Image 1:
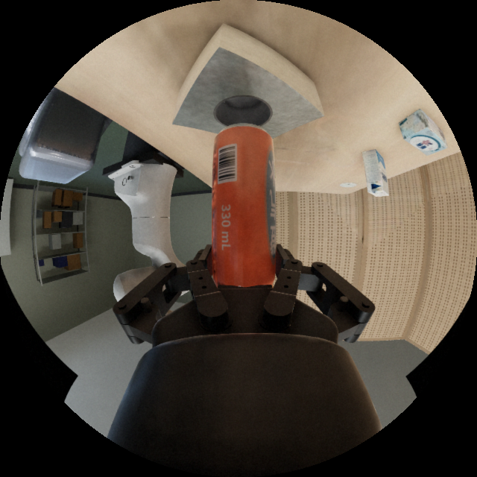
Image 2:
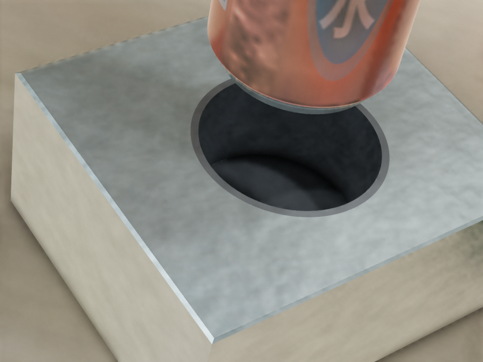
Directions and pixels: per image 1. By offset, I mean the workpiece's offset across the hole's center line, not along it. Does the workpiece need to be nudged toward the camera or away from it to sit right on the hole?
Away from it
